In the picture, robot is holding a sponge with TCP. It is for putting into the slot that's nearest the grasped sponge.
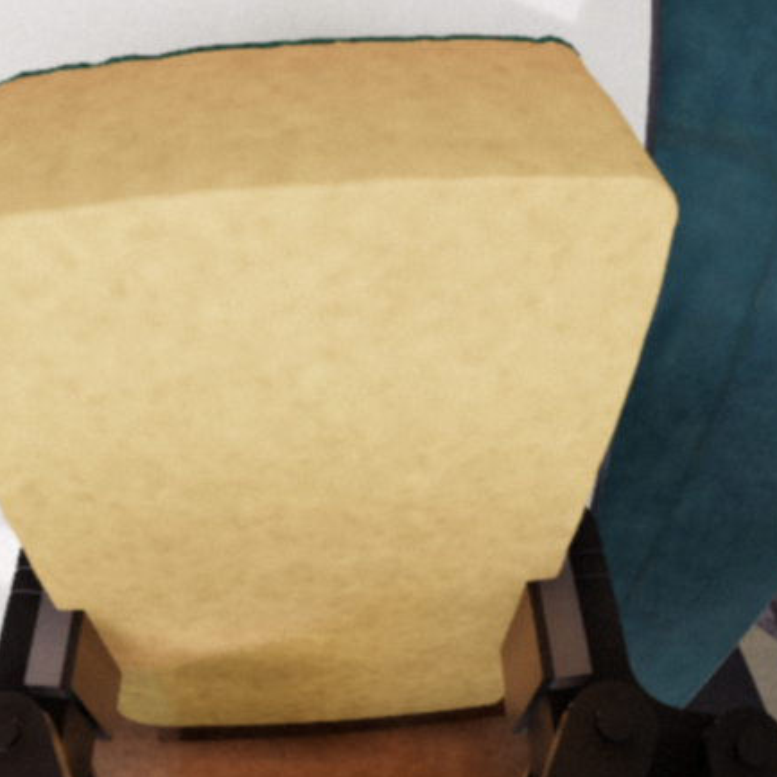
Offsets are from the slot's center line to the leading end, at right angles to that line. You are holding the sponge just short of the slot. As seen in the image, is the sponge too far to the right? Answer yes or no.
No
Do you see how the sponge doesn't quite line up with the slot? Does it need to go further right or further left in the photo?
It needs to go further right.
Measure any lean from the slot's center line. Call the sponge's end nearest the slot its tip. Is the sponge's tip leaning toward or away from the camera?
It's leaning away from the camera.
